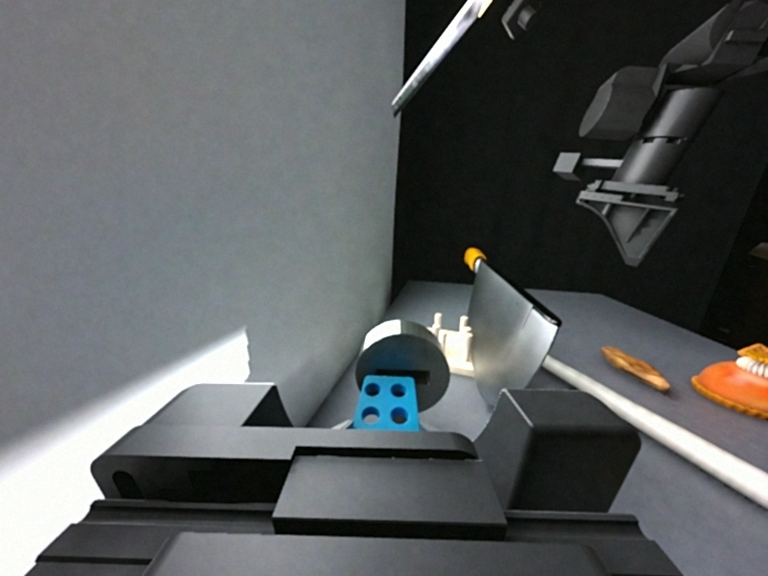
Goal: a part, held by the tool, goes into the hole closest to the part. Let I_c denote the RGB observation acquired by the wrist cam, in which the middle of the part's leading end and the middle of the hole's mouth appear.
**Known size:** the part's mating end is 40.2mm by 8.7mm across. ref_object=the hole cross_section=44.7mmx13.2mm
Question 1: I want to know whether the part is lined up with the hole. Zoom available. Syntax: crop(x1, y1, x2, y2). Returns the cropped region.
crop(320, 350, 480, 510)
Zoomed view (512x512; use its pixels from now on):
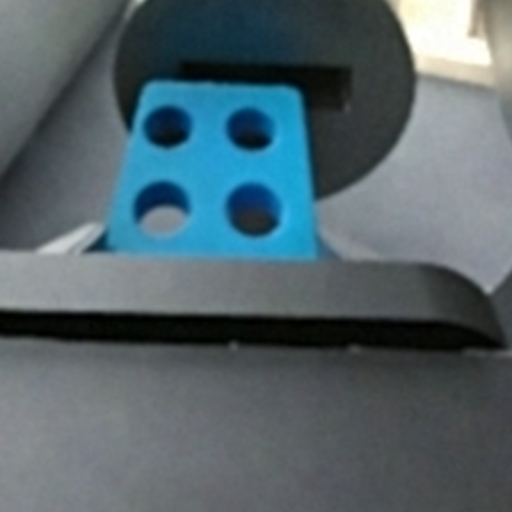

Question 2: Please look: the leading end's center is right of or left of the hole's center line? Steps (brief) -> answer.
Leading end at [221, 95], hole at [263, 86]
Gap along the axis ≈ 4.4 mm
Pushed straight in, it lands at [222, 84]
Its miss has a component of 41.2 px left
Scale that way ≈ 3.9 px/mm
Offset = 41.2 / 3.9 = 10.6 mm
=> left

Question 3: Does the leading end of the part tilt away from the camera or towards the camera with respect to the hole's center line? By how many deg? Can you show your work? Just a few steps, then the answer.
If it were straight, the part would be seen about 37° from end-on
It's seen about 48° from end-on
Its rear end leans 48 - 37 = 11° away from the camera, so its leading end points towards the camera
=> 11 degrees towards

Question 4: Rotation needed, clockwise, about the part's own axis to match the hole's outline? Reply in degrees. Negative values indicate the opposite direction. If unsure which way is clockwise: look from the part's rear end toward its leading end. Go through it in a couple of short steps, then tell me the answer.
Across its leading end, its midline runs from [148, 93] to [296, 97]
Matched to the hole, that would run from [148, 92] to [296, 98]
So it's rolled about 1° counterclockwise
=> 1

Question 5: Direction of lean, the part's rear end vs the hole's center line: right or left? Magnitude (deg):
1 degree left

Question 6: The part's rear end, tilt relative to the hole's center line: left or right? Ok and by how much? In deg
1 degree left

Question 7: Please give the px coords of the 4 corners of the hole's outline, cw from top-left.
[176, 60], [352, 66], [350, 111], [176, 105]

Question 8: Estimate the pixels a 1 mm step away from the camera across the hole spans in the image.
3.4

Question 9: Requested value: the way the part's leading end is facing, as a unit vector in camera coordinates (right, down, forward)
[0.06, -0.42, 0.90]

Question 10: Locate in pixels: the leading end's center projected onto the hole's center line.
[263, 97]

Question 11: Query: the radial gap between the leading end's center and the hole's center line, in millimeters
10.6
